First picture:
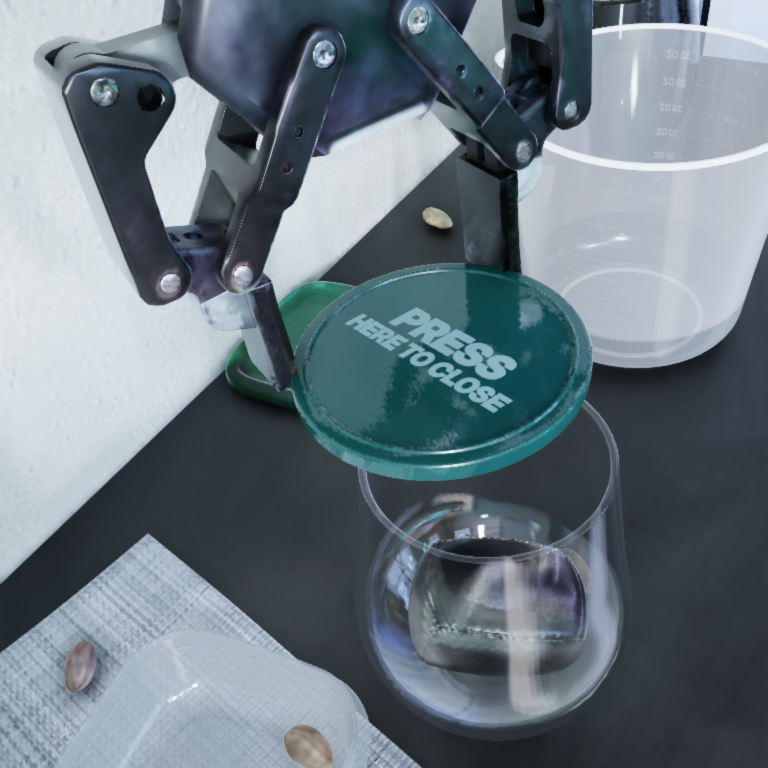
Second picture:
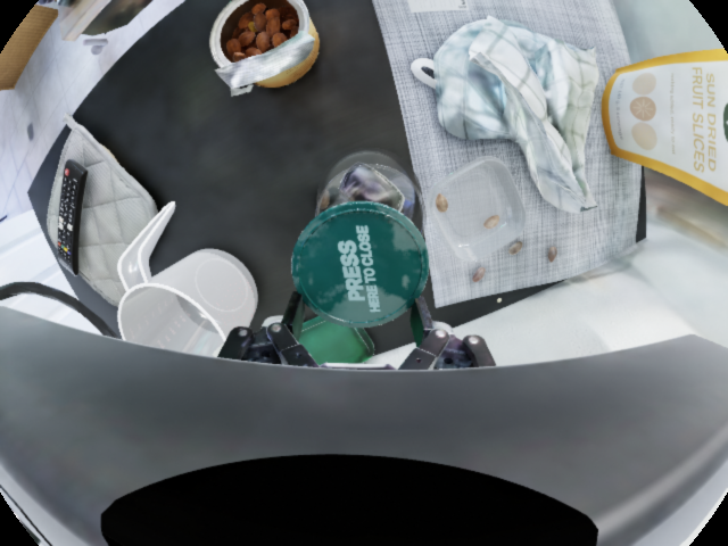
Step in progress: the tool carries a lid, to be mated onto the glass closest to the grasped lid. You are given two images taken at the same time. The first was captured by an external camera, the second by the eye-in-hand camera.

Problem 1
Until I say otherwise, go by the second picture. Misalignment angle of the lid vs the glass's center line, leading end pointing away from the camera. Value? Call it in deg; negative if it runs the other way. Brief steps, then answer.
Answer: If it were straight, the lid would be seen about 24° from end-on
It's seen about 25° from end-on
Its rear end leans 25 - 24 = 1° away from the camera, so its leading end points toward the camera
Final answer: -1

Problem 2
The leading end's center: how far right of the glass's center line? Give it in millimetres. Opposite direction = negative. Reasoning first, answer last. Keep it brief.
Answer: Leading end at [360, 268], glass at [371, 220]
Gap along the axis ≈ 8.7 mm
Pushed straight on, it lands at [360, 262]
Its miss has a component of 11.4 px left
Scale that way ≈ 1.53 px/mm
Offset = 11.4 / 1.53 = 7.5 mm
Final answer: -7.5

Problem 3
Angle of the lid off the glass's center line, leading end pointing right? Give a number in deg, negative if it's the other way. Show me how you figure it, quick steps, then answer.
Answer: Leading end at [360, 268]
10 mm back along its center line: [360, 275]
If it were straight, that would be at [359, 274]
The difference has a component of 0.2 px right
At about 1.63 px/mm, that's 0.2 / 1.63 = 0.1 mm
Its rear end leans asin(0.1 / 10) = 1° that way, so its leading end points left
Final answer: -1

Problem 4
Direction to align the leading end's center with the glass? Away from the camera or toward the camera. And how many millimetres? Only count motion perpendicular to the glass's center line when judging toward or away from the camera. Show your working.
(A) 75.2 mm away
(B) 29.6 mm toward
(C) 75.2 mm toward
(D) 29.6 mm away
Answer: The second picture: leading end at [360, 268], glass at [371, 220]
The first picture: leading end at [439, 366], glass at [486, 454]
Let g be the gap along the axis, d the offset away from the second picture's camera, and s the offset to the right in the second picture
s ≈ -7.4 mm
In the second picture it looks 30.1 mm out along the axis: 0.26 g + 0.96 d + 0.07 s = 30.1
In the first picture it looks 26.3 mm out along the axis: 0.67 g + 0.58 d - 0.47 s = 26.3
Solving: g = 8.4 mm, d = 29.6 mm
Final answer: B
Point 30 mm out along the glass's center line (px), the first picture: [483, 374]
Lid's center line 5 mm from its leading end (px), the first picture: [438, 353]
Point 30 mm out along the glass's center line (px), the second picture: [372, 234]
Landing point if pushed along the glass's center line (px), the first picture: [441, 387]
